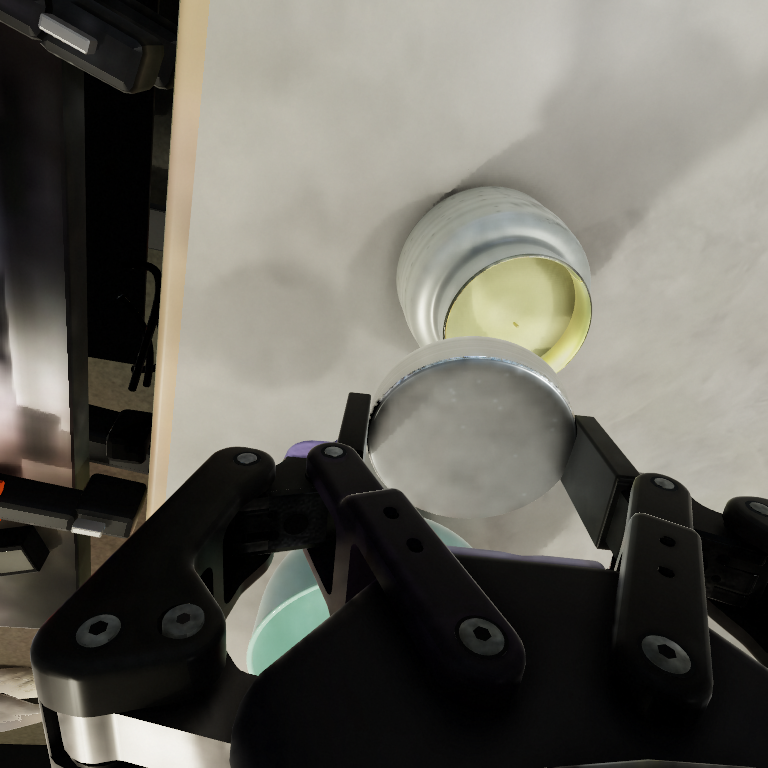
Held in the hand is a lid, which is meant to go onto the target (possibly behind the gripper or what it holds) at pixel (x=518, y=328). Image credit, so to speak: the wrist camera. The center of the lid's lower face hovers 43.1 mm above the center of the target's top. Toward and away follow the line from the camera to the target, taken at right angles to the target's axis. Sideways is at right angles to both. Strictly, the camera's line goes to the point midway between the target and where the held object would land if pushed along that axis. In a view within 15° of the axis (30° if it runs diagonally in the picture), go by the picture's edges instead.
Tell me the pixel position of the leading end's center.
(467, 422)
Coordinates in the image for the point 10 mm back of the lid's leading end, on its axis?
(469, 441)
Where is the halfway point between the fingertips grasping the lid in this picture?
(468, 425)
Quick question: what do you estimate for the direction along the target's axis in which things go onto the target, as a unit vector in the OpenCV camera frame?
[-0.10, -0.54, 0.84]
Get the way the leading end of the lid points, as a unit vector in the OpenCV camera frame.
[0.07, -0.55, 0.83]
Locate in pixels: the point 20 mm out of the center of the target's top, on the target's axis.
(535, 353)
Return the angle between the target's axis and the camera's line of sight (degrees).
33
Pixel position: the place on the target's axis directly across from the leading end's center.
(560, 388)
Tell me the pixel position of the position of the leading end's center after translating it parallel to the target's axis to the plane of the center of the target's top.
(441, 356)
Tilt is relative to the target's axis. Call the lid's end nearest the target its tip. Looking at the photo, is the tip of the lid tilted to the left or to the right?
To the right.
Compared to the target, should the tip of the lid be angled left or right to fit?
Left.
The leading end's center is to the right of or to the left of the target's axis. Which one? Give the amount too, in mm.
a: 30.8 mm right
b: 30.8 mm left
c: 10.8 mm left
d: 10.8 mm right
b
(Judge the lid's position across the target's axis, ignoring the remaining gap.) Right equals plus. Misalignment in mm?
-30.8 mm
